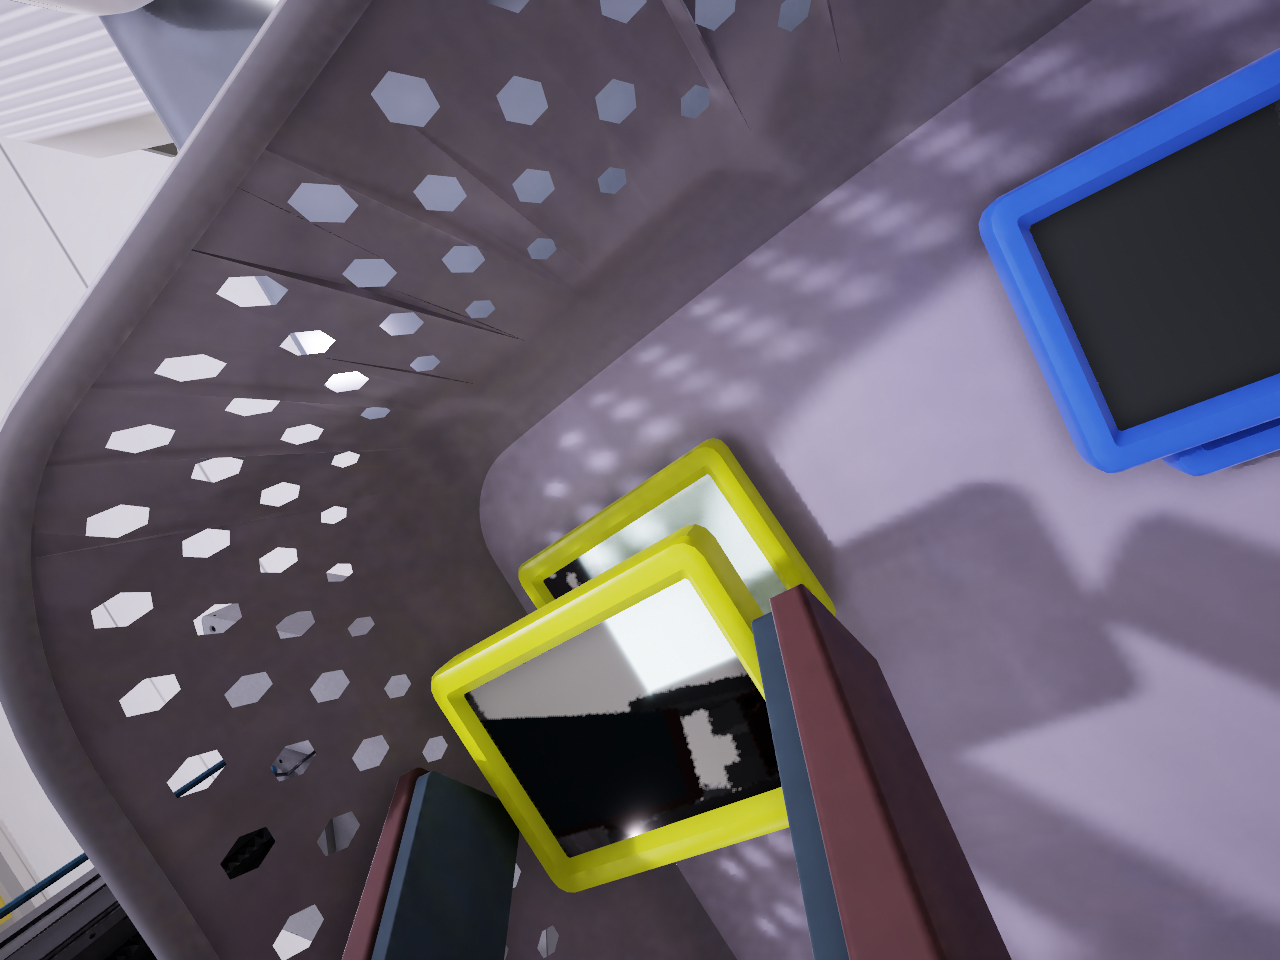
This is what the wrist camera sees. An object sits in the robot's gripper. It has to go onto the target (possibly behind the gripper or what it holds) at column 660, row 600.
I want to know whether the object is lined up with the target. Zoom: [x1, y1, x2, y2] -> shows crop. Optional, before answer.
[330, 290, 1000, 960]
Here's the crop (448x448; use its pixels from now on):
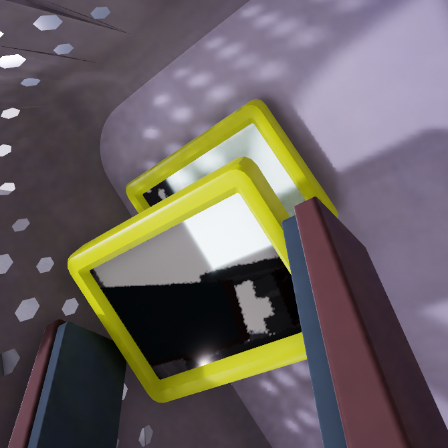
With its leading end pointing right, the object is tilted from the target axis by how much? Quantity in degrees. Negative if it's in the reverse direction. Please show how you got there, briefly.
Leading end at (203, 280)
10 mm back along its center line: (187, 308)
If it were straight, that would be at (187, 307)
The difference has a component of 0.2 px right
At about 4.63 px/mm, that's 0.2 / 4.63 = 0.0 mm
Its rear end leans asin(0.0 / 10) = 0° that way
Final answer: 0
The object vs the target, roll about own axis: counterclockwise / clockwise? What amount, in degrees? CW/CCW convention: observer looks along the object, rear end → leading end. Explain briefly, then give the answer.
Across its leading end, its midline runs from (154, 204) to (252, 356)
Matched to the target, that would run from (152, 205) to (255, 355)
So it's rolled about 2° clockwise
Final answer: clockwise, 2°
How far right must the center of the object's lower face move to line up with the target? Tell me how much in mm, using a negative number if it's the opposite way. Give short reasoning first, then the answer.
Leading end at (203, 280), target at (221, 207)
Gap along the axis ≈ 28.0 mm
Pushed straight on, it lands at (236, 226)
Its miss has a component of 15.3 px right
Scale that way ≈ 3.35 px/mm
Offset = 15.3 / 3.35 = 4.6 mm
Final answer: -4.6
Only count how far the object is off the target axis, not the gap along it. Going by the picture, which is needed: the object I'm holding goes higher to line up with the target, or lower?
higher
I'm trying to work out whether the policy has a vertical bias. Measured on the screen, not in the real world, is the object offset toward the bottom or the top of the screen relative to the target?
Bottom
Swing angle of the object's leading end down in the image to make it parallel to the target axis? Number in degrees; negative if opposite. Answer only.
0
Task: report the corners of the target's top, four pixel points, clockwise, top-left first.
(119, 189), (254, 98), (341, 228), (193, 298)
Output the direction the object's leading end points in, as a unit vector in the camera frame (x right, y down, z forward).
[0.32, -0.22, 0.92]
